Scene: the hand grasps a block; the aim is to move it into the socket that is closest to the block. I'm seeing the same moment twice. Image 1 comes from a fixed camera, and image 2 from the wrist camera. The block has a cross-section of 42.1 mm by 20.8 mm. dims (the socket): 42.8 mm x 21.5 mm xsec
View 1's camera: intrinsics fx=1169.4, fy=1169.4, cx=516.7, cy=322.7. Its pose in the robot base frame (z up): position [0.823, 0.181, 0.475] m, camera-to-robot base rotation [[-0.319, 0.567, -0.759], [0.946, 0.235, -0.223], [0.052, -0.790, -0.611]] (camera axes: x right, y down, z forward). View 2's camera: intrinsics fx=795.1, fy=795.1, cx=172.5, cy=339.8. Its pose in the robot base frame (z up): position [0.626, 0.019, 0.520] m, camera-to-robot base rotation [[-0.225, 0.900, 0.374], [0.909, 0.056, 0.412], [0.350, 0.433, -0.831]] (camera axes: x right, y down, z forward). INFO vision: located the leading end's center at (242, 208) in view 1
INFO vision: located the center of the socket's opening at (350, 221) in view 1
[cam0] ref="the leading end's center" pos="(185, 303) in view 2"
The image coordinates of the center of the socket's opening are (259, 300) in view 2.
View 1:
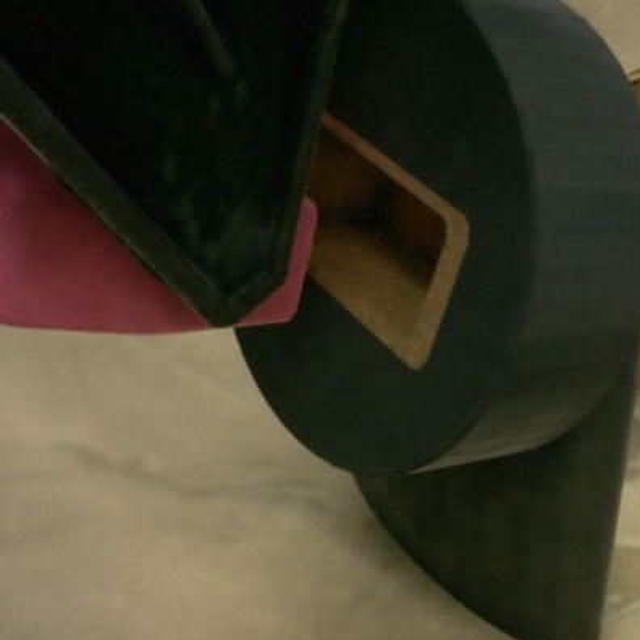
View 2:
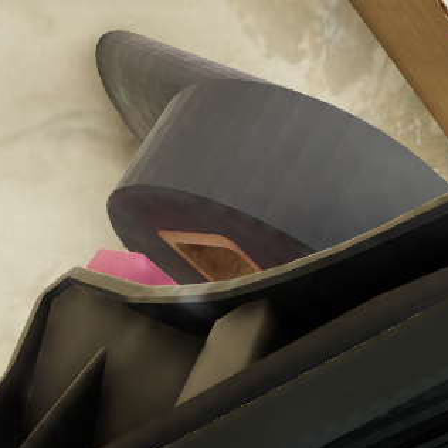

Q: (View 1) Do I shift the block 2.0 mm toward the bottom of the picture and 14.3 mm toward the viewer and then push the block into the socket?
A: Yes. It's already straight, so go ahead.
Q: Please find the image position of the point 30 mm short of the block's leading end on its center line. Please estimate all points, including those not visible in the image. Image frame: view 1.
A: (58, 212)
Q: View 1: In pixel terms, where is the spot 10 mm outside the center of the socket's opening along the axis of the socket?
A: (298, 221)
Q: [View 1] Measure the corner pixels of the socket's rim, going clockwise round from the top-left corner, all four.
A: (297, 104), (451, 223), (408, 349), (266, 220)
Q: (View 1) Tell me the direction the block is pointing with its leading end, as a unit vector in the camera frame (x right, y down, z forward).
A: [0.72, -0.09, 0.68]
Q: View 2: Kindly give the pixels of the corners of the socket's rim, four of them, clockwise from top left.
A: (171, 241), (232, 247), (344, 356), (281, 341)
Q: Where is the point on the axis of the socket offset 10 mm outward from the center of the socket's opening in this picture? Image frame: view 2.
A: (238, 337)
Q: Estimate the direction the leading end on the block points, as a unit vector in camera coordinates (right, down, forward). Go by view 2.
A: [0.54, -0.83, 0.17]
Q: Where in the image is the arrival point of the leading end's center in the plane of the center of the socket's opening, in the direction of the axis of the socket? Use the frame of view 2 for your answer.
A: (209, 263)
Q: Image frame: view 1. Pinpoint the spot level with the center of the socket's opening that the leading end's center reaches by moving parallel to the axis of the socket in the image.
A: (298, 208)
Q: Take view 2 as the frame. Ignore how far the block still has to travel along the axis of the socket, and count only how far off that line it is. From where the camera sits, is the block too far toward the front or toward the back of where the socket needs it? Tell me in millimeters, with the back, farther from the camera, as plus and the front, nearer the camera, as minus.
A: -4.4 mm
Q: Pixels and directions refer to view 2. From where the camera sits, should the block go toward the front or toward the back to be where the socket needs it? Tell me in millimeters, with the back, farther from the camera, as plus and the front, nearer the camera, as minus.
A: +4.4 mm
